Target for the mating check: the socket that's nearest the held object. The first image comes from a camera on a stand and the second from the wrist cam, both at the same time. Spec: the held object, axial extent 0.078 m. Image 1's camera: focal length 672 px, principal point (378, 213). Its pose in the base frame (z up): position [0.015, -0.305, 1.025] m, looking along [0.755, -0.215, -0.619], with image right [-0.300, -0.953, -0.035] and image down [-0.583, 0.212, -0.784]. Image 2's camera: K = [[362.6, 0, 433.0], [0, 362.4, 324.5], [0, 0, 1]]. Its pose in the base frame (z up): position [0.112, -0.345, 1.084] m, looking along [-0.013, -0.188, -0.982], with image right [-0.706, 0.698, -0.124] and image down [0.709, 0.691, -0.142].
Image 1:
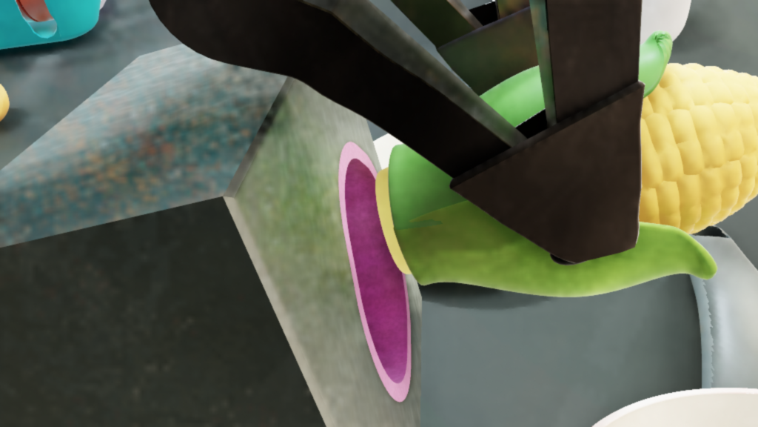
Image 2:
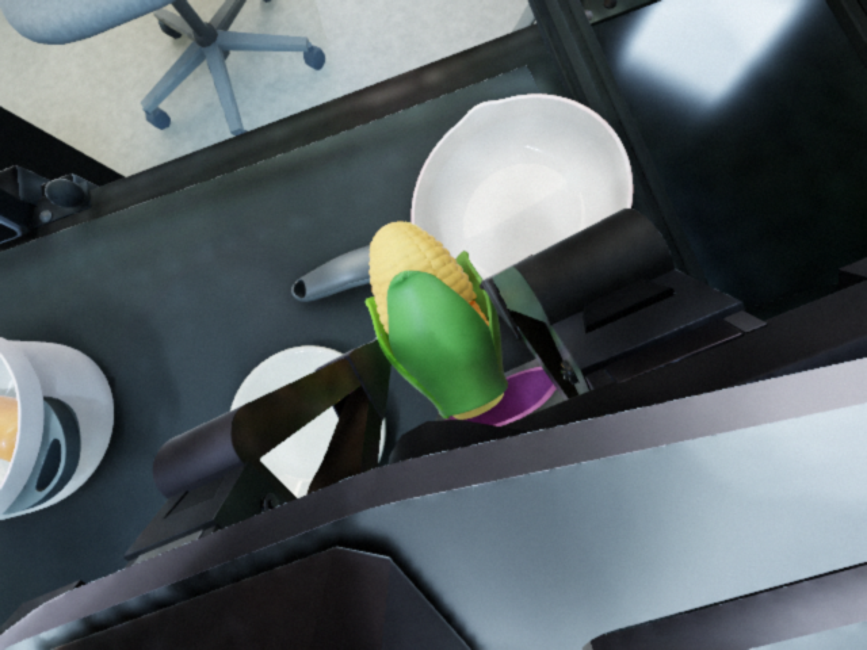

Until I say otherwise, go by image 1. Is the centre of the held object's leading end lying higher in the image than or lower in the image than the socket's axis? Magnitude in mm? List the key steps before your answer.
Leading end at (391, 222), socket at (381, 267)
Gap along the axis ≈ 3.0 mm
Pushed straight in, it lands at (377, 225)
Its miss has a component of 41.5 px toward the top of the picture
Scale that way ≈ 4.84 px/mm
Offset = 41.5 / 4.84 = 8.6 mm
Answer: 8.6 mm higher

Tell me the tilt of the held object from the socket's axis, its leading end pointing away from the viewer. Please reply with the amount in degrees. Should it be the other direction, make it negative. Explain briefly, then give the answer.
If it were straight, the held object would be seen about 80° from end-on
It's seen about 78° from end-on
Its back end leans 80 - 78 = 2° toward the viewer, so its leading end points away from the viewer
Answer: 2

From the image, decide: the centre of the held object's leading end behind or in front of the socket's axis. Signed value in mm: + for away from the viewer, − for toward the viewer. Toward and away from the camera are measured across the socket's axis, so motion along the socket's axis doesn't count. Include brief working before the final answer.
Image 1: leading end at (391, 222), socket at (381, 267)
Image 2: leading end at (478, 404), socket at (502, 397)
Let g be the gap along the axis, d the offset away from image 1's camera, and s the offset downward in image 1
s ≈ -8.6 mm
In image 1 it looks 4.0 mm out along the axis: 0.98 g + 0.2 d + 0.01 s = 4.0
In image 2 it looks -9.6 mm across the axis (right is positive): -0.79 d + 0.61 s = -9.6
Solving: g = 3.0 mm, d = 5.5 mm
Answer: 5.5

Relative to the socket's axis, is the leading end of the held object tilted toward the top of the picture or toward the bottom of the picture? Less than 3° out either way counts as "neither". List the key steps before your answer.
Leading end at (391, 222)
50 mm back along its center line: (636, 161)
If it were straight, that would be at (636, 170)
The difference has a component of 8.3 px toward the top of the picture
At about 5.12 px/mm, that's 8.3 / 5.12 = 1.6 mm
Its back end leans asin(1.6 / 50) = 2° that way, so its leading end points toward the bottom of the picture
Answer: neither
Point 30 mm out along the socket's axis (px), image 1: (529, 237)
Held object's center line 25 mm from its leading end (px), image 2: (450, 348)
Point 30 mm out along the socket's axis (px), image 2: (469, 332)
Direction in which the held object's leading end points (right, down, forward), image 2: [0.45, 0.89, 0.11]
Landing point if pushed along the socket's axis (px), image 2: (481, 410)
